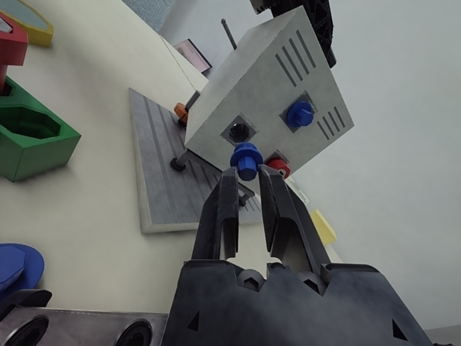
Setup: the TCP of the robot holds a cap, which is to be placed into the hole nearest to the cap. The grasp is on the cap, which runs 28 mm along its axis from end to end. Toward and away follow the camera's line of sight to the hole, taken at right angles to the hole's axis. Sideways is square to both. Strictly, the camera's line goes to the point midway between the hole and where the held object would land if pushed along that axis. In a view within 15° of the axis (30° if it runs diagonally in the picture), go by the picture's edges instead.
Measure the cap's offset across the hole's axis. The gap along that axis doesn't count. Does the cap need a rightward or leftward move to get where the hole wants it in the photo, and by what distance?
Rightward, 2.3 mm
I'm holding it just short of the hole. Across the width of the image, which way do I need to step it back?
To the right.
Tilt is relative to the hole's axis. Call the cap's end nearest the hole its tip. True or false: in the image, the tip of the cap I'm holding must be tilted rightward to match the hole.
False
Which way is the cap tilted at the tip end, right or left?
Right
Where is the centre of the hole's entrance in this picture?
(239, 134)
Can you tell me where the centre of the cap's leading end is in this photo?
(245, 151)
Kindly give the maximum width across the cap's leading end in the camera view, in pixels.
22
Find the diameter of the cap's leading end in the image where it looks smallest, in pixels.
19
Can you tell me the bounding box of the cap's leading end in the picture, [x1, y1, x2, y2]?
[234, 141, 256, 160]
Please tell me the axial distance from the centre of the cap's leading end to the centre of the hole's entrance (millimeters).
32.0
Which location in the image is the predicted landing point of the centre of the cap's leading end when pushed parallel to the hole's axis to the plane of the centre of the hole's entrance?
(236, 134)
